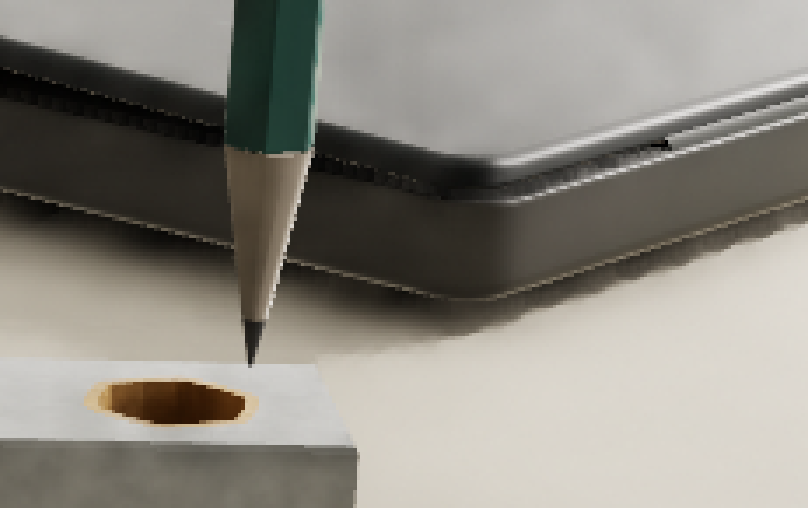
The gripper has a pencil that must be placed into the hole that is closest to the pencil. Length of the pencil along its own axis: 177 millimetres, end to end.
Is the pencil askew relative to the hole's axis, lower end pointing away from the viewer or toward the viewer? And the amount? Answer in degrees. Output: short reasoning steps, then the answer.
Lower end at (250, 366)
20 mm back along its center line: (270, 119)
If it were straight, that would be at (267, 119)
The difference has a component of 0.1 px away from the viewer
At about 2.93 px/mm, that's 0.1 / 2.93 = 0.0 mm
Its tail end leans asin(0.0 / 20) = 0° that way
=> 0°
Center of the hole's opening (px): (171, 402)
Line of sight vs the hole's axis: 73°
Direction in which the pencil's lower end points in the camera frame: [-0.05, 0.94, 0.33]
